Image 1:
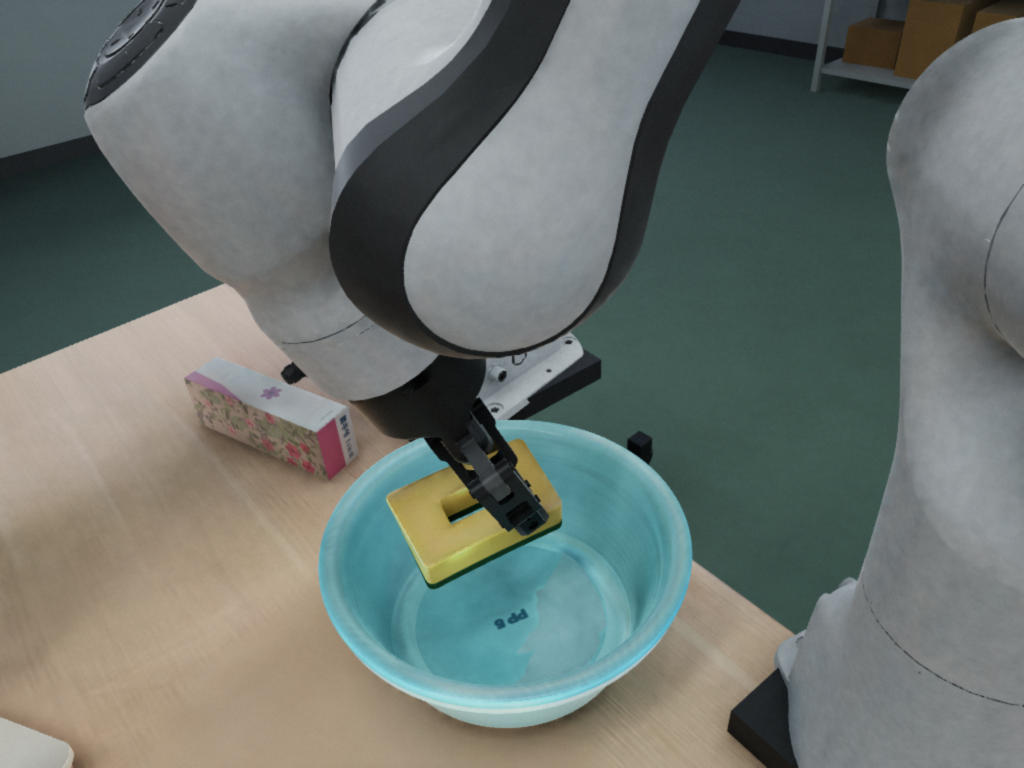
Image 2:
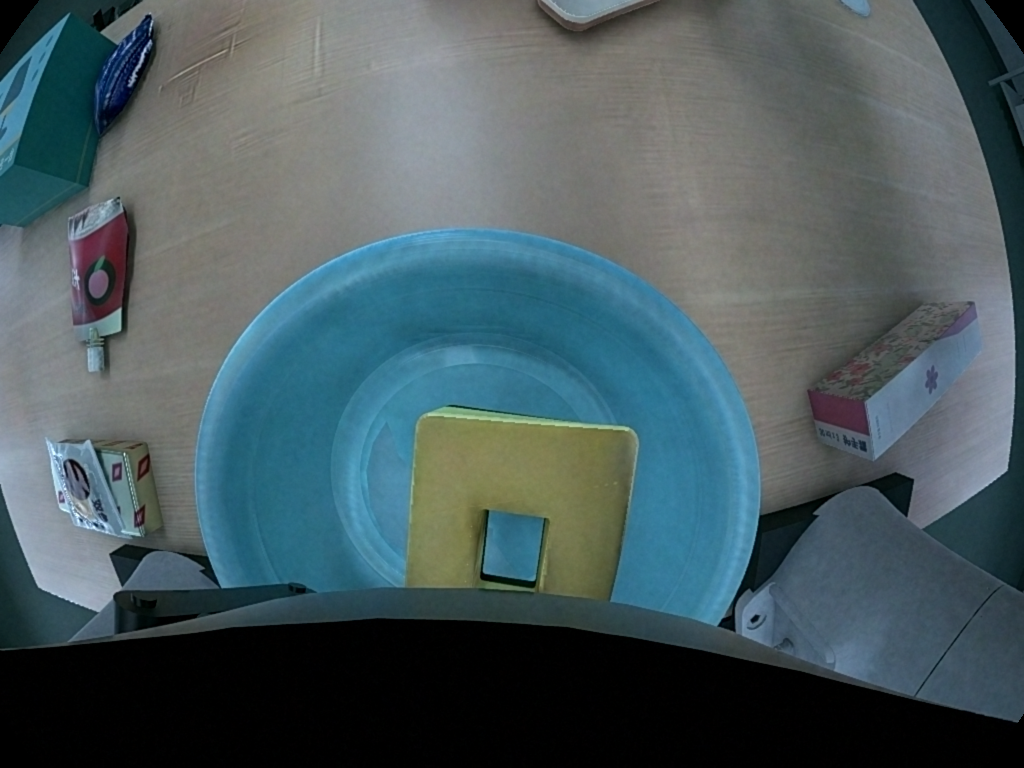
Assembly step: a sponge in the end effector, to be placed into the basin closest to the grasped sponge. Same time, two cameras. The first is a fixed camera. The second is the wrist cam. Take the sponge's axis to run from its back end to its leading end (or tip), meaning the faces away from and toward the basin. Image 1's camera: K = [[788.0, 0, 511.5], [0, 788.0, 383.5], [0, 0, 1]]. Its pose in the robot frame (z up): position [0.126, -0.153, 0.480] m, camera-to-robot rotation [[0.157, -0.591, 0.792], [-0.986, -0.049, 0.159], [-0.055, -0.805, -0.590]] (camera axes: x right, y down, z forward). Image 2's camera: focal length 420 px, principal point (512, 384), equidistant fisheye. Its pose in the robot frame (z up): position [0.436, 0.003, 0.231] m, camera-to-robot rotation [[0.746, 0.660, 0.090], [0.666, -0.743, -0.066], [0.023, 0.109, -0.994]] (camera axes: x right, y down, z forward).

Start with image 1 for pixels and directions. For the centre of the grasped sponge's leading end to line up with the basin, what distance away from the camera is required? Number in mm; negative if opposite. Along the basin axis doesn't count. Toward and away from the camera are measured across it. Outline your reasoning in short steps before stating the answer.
Image 1: leading end at (478, 522), basin at (504, 544)
Image 2: leading end at (513, 545), basin at (466, 551)
Let g be the gap along the axis, d the offset away from image 1's camera, and s the offset to the right in image 1
s ≈ -15.9 mm
In image 1 it looks 16.0 mm out along the axis: 0.67 g + 0.74 d + 0.02 s = 16.0
In image 2 it looks 16.9 mm across the axis (right is positive): 0.96 d - 0.3 s = 16.9
Solving: g = 10.4 mm, d = 12.6 mm
=> -12.6
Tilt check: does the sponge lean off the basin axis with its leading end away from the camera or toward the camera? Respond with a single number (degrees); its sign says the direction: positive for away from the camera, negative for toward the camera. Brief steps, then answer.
Leading end at (478, 522)
20 mm back along its center line: (475, 505)
If it were straight, that would be at (476, 501)
The difference has a component of 3.2 px toward the camera
At about 1.07 px/mm, that's 3.2 / 1.07 = 3.0 mm
Its back end leans asin(3.0 / 20) = 9° that way, so its leading end points away from the camera
=> 9
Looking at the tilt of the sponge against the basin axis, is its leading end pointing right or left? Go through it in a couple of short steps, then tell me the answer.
Leading end at (478, 522)
20 mm back along its center line: (475, 505)
If it were straight, that would be at (476, 501)
The difference has a component of 1.7 px left
At about 1.52 px/mm, that's 1.7 / 1.52 = 1.1 mm
Its back end leans asin(1.1 / 20) = 3° that way, so its leading end points right
=> Right
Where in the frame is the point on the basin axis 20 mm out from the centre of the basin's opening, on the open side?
(502, 523)
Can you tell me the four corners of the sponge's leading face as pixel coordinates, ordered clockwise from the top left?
(394, 519), (521, 461), (565, 526), (430, 592)
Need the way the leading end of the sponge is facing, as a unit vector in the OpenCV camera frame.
[0.10, 0.70, 0.70]
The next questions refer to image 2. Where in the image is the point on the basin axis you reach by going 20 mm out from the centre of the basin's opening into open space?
(462, 577)
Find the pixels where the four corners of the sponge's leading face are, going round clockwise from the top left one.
(441, 403), (621, 425), (578, 658), (422, 635)
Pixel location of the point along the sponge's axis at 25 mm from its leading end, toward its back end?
(507, 573)
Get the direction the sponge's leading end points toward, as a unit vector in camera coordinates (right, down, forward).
[0.08, 0.01, 1.00]
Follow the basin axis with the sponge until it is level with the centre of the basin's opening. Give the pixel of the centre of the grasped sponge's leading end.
(513, 533)
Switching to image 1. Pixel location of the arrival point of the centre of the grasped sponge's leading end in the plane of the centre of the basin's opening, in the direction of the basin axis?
(480, 533)
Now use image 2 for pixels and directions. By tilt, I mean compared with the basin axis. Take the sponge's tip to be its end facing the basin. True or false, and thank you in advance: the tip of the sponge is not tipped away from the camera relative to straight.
False
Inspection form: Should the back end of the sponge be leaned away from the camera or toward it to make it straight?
The back end should be leaned 6° away from the camera.
